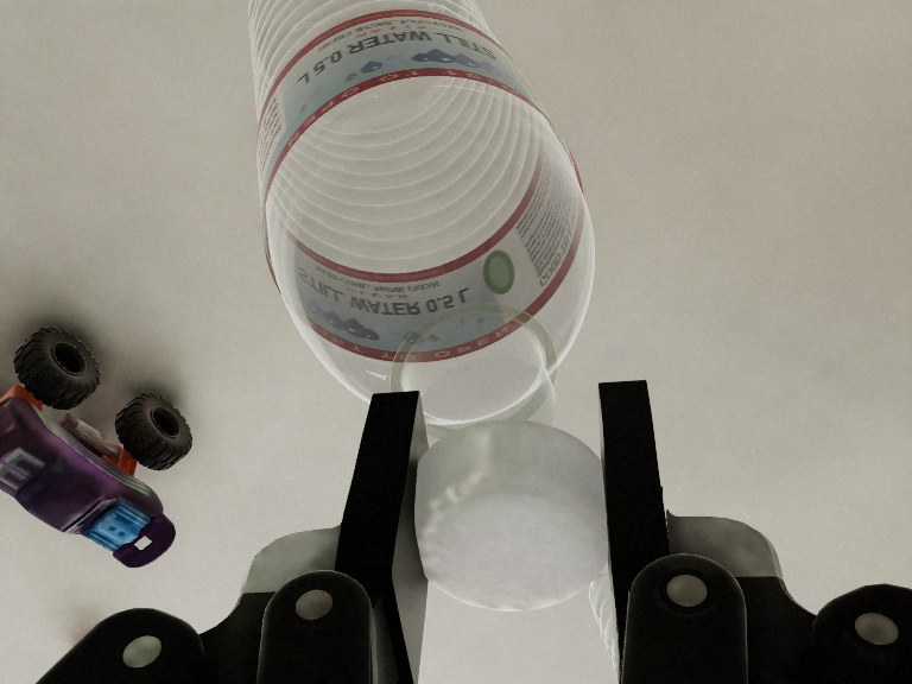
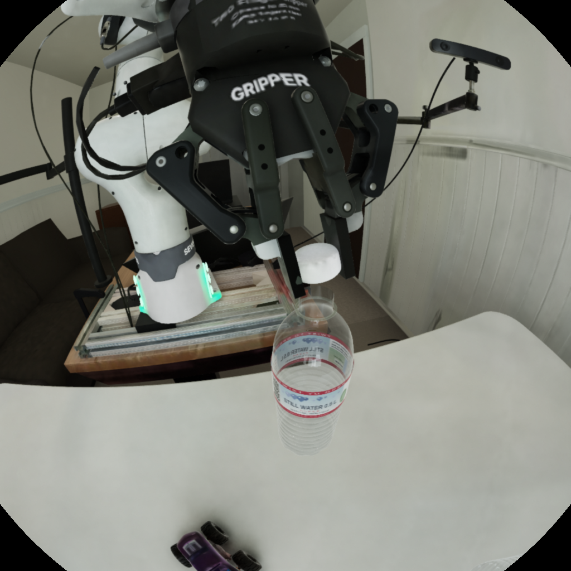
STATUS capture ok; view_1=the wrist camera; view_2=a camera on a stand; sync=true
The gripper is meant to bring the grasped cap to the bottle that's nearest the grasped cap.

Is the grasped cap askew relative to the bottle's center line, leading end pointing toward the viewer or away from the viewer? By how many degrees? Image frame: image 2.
7° away
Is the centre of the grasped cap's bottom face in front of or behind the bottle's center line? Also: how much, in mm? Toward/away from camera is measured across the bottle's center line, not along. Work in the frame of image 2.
0 mm
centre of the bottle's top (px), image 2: [316, 294]
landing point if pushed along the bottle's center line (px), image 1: [487, 416]
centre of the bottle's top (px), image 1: [486, 414]
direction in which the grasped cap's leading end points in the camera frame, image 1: [0.05, -0.62, 0.78]
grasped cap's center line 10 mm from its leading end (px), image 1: [509, 543]
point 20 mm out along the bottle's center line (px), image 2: [317, 265]
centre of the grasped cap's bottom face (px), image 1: [510, 490]
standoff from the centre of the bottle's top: 17 mm
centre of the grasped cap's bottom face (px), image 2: [317, 270]
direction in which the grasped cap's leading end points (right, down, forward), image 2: [0.24, 0.80, 0.55]
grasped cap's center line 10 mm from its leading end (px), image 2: [314, 255]
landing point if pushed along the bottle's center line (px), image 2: [316, 294]
